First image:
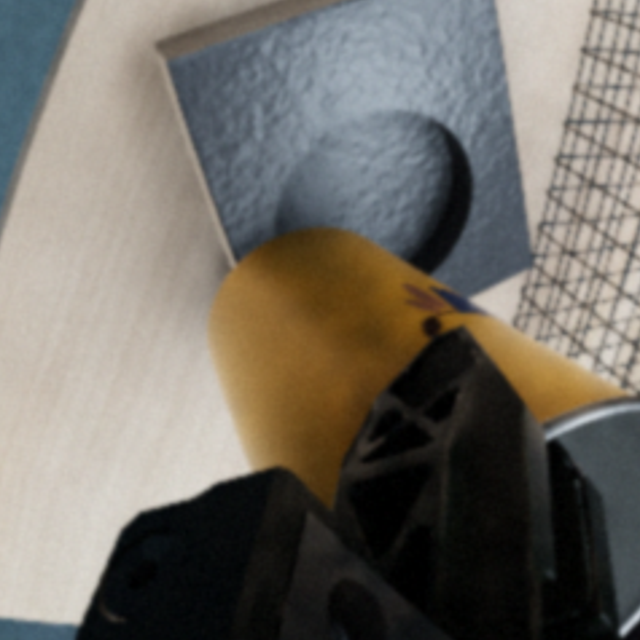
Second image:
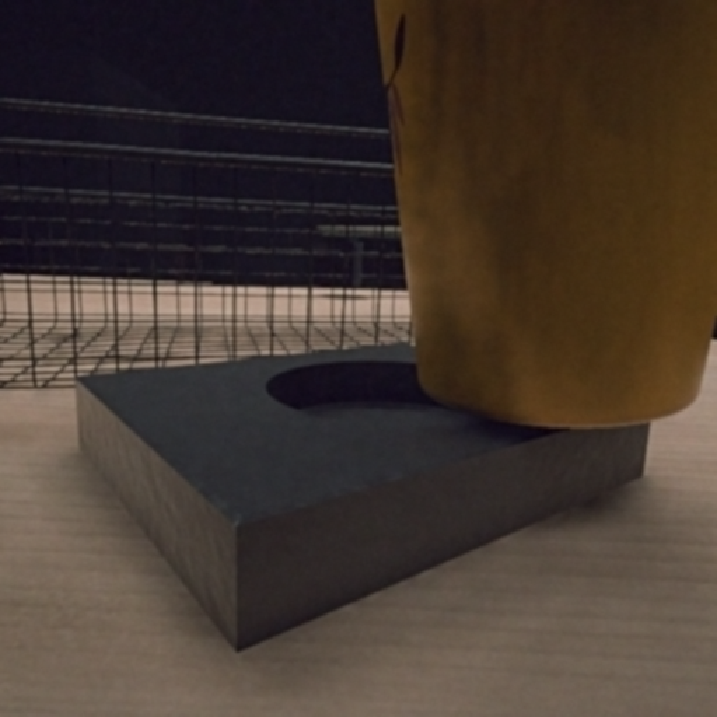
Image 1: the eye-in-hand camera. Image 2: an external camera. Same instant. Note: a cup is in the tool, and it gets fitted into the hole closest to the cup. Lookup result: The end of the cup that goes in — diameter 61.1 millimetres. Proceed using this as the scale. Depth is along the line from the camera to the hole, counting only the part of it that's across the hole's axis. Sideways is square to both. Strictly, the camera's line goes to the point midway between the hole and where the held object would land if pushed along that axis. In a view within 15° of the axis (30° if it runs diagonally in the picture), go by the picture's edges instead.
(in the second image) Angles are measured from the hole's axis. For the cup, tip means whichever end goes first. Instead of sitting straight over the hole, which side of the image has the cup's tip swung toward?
Right
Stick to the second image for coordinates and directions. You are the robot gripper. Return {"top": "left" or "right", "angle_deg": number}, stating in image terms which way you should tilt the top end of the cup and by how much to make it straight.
{"top": "right", "angle_deg": 4}
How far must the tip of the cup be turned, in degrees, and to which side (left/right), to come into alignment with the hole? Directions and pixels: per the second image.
4 degrees, left
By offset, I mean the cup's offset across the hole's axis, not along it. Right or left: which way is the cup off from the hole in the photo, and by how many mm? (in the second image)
Right, 37 mm
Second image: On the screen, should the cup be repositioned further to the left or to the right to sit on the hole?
It should be repositioned further to the left.
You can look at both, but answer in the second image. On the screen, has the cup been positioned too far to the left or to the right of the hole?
It has been positioned too far to the right.
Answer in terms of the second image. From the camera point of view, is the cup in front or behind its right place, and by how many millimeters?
In front, 4 mm
